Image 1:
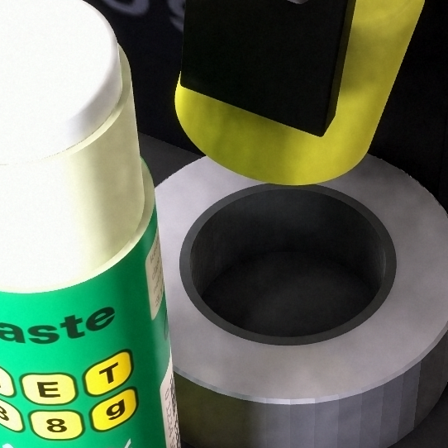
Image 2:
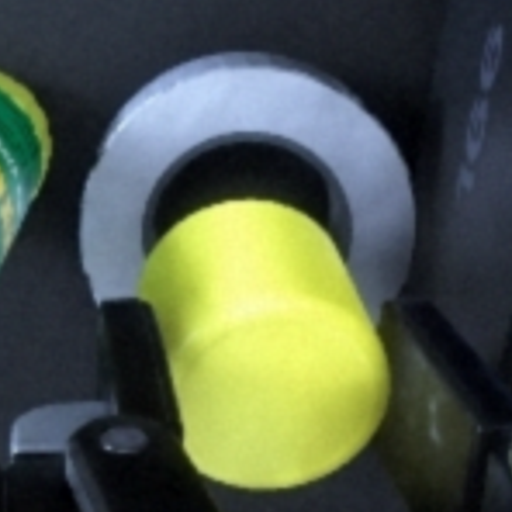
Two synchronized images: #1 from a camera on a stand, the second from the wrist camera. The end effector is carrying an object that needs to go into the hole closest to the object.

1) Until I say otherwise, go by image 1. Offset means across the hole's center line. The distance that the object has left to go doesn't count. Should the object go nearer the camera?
No
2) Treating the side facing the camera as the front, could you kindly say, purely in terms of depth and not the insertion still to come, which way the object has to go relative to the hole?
Toward the back
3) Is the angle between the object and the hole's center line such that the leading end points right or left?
left
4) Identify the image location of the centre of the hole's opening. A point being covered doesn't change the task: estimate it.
(286, 259)
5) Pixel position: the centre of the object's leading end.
(273, 113)
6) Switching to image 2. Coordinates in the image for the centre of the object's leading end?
(240, 292)
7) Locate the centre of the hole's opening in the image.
(245, 234)
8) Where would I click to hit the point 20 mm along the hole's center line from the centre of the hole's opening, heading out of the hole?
(252, 265)
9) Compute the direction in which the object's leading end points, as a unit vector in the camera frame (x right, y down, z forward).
[0.01, -0.48, 0.88]
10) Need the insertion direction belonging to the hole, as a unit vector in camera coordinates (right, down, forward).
[0.12, -0.29, 0.95]
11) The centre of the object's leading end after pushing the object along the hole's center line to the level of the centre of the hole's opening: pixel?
(229, 228)
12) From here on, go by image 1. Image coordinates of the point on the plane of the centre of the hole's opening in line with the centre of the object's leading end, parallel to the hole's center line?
(275, 270)
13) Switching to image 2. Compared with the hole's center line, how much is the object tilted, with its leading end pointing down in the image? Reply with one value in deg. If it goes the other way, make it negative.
-11.7
